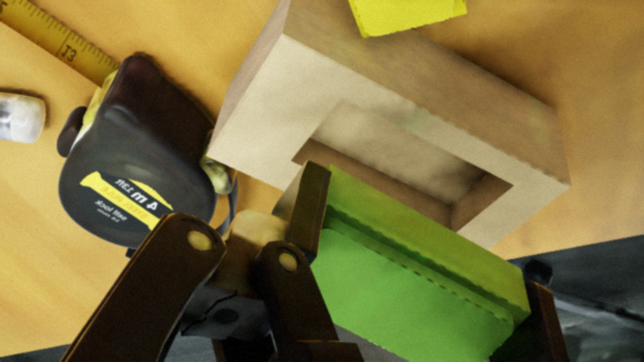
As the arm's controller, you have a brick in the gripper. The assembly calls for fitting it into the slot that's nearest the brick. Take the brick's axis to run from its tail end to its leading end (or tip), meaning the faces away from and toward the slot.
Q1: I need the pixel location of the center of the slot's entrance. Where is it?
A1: (401, 172)
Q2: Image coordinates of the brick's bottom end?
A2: (397, 255)
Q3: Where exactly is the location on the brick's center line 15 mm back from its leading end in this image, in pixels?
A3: (396, 288)
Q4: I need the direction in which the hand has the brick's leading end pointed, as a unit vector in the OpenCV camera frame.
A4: [0.11, -0.50, 0.86]
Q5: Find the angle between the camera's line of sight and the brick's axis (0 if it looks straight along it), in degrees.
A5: 36
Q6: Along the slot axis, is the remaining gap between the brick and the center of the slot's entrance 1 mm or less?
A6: no
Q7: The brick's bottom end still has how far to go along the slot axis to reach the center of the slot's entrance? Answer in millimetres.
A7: 33 mm
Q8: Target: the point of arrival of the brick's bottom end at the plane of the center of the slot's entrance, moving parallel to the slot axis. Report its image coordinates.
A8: (400, 173)
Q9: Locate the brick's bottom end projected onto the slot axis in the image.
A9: (398, 254)
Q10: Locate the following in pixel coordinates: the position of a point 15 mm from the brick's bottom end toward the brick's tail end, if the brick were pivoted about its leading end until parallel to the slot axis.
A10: (395, 298)
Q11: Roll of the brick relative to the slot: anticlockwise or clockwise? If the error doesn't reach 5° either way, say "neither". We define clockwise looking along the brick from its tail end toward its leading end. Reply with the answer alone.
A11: neither
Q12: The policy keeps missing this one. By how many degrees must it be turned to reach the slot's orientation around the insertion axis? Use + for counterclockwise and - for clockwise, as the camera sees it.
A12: -2°
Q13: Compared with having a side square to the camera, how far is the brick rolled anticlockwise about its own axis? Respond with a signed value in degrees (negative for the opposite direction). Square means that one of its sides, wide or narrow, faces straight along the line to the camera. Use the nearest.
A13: -32
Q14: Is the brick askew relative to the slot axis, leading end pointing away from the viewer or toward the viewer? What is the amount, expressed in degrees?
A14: 16° away
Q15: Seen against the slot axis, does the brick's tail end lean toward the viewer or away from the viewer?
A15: toward
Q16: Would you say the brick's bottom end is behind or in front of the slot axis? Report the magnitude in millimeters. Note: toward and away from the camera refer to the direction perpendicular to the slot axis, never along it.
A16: 0 mm
